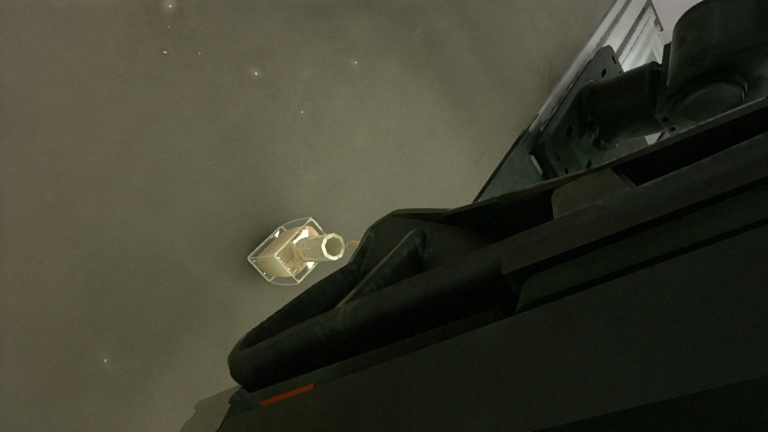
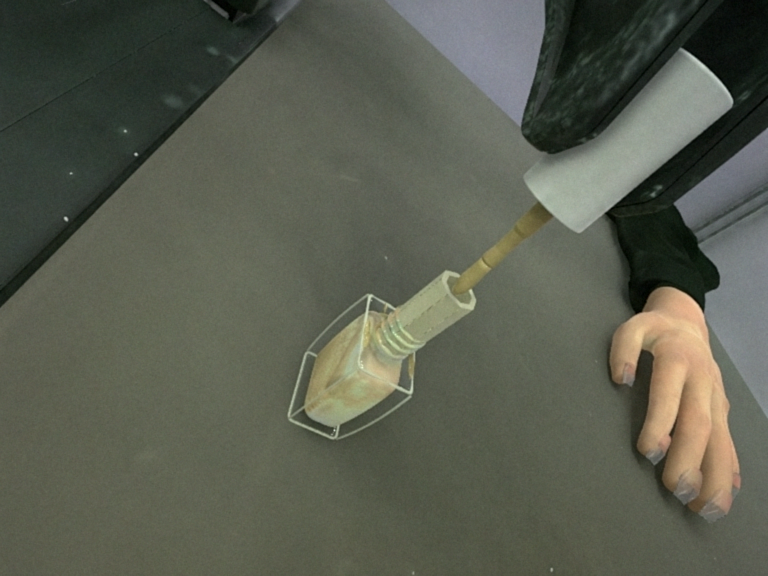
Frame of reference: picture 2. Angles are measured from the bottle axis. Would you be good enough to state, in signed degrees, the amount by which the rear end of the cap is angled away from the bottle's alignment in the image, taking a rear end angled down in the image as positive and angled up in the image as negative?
-4.9°
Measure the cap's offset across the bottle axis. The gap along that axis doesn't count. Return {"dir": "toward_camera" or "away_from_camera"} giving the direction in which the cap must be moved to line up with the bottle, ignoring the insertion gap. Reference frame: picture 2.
{"dir": "away_from_camera"}
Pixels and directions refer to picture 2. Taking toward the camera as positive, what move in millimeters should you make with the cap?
-5.9 mm
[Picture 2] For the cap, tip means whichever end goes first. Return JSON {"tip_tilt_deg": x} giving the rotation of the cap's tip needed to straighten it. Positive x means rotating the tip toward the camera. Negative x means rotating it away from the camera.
{"tip_tilt_deg": -3.6}
